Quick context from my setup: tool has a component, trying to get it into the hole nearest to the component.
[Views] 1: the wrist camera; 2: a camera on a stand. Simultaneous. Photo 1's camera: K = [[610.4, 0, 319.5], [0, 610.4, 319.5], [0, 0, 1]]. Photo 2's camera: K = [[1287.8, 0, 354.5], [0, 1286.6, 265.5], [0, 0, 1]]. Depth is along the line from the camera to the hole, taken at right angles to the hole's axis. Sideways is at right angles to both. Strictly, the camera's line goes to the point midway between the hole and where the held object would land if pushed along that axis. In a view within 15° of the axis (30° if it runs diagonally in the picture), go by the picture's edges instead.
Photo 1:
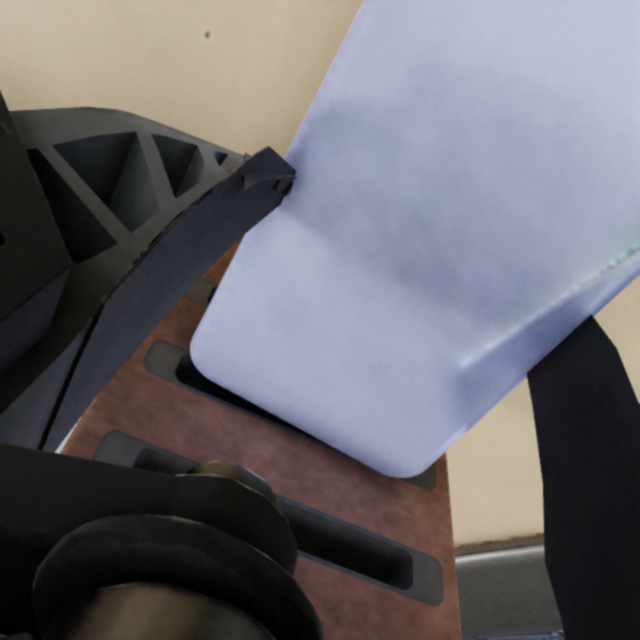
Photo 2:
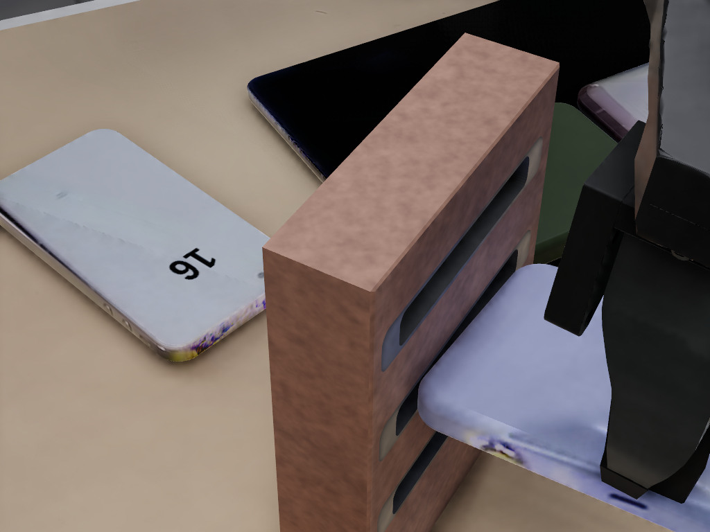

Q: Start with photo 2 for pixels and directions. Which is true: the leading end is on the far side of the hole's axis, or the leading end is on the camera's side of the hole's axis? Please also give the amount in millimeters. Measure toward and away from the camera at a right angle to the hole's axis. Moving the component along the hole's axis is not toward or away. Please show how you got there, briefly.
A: Photo 2: leading end at (468, 331), hole at (460, 336)
Photo 1: leading end at (298, 418), hole at (298, 416)
Let g be the gap along the axis, d the offset away from photo 2's camera, and s the offset downward in photo 2
s ≈ -2.1 mm
In photo 2 it looks 1.4 mm out along the axis: 0.96 g + 0.27 d = 1.4
In photo 1 it looks 0.2 mm across the axis (right is positive): -0.86 d + 0.52 s = 0.2
Solving: g = 1.9 mm, d = -1.5 mm
Final answer: 1.5 mm to the camera's side
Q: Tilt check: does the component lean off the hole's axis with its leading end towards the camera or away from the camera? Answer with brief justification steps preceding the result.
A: Leading end at (468, 331)
30 mm back along its center line: (578, 373)
If it were straight, that would be at (579, 376)
The difference has a component of 1.2 px towards the camera
At about 0.77 px/mm, that's 1.2 / 0.77 = 1.6 mm
Its rear end leans asin(1.6 / 30) = 3° that way, so its leading end points away from the camera
Final answer: away
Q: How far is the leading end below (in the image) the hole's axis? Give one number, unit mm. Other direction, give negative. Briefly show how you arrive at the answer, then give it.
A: Leading end at (468, 331), hole at (460, 336)
Gap along the axis ≈ 1.8 mm
Pushed straight in, it lands at (462, 328)
Its miss has a component of 8.2 px up in the image
Scale that way ≈ 3.95 px/mm
Offset = 8.2 / 3.95 = 2.1 mm
Final answer: -2.1
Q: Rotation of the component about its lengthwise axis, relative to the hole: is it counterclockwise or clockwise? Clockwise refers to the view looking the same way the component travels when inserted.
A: clockwise
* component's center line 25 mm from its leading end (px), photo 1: (345, 357)
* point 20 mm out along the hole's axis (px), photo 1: (334, 366)
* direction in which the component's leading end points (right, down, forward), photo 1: [-0.45, 0.66, 0.60]
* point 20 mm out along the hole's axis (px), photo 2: (532, 366)
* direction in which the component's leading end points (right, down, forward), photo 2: [-0.85, -0.32, 0.41]
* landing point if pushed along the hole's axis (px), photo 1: (295, 423)
